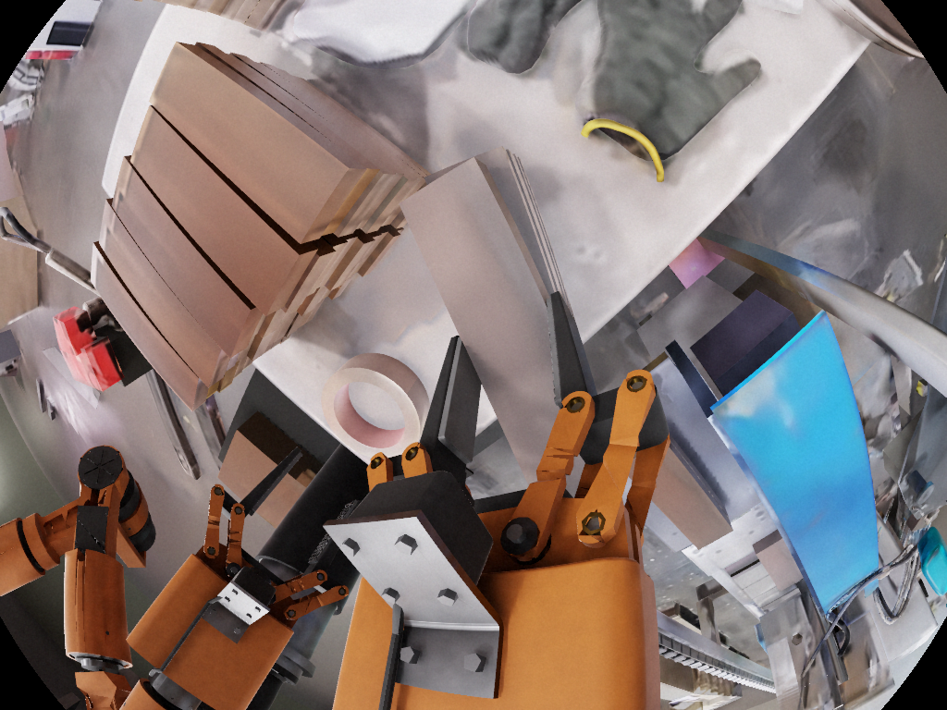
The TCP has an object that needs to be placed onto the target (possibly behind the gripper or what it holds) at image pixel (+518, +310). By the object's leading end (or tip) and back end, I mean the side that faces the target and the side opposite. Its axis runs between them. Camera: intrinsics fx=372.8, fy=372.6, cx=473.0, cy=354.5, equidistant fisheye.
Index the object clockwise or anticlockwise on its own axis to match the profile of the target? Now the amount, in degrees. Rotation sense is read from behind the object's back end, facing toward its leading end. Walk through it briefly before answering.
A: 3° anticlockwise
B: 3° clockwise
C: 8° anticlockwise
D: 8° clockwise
Across its leading end, its midline runs from [449, 186] to [580, 479]
Matched to the target, that would run from [469, 176] to [560, 483]
So it's rolled about 8° anticlockwise
Answer: D
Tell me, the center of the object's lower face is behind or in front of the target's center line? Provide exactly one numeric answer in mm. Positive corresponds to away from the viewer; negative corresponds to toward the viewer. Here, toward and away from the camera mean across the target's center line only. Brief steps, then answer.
Leading end at [520, 337], target at [518, 310]
Gap along the axis ≈ 22.3 mm
Pushed straight on, it lands at [523, 322]
Its miss has a component of 10.3 px away from the viewer
Scale that way ≈ 1.68 px/mm
Offset = 10.3 / 1.68 = 6.1 mm
Answer: 6.1
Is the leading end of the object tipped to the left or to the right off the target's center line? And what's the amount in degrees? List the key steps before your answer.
Leading end at [520, 337]
10 mm back along its center line: [515, 341]
If it were straight, that would be at [518, 344]
The difference has a component of 3.8 px to the left
At about 2.06 px/mm, that's 3.8 / 2.06 = 1.8 mm
Its back end leans asin(1.8 / 10) = 10° that way, so its leading end points to the right
Answer: Right, 10°
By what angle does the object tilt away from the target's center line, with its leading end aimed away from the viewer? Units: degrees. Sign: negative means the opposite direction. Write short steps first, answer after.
Leading end at [520, 337]
10 mm back along its center line: [515, 341]
If it were straight, that would be at [518, 344]
The difference has a component of 2.5 px toward the viewer
At about 1.89 px/mm, that's 2.5 / 1.89 = 1.3 mm
Its back end leans asin(1.3 / 10) = 7° that way, so its leading end points away from the viewer
Answer: 7
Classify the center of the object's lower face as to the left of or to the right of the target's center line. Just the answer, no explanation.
Right
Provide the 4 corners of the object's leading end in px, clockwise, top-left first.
[415, 207], [485, 164], [618, 469], [544, 488]
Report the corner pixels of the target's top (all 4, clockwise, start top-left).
[423, 177], [502, 145], [593, 427], [526, 441]
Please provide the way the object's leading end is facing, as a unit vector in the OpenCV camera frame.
[0.35, -0.25, 0.90]
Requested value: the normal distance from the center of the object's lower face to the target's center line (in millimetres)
7.6 mm
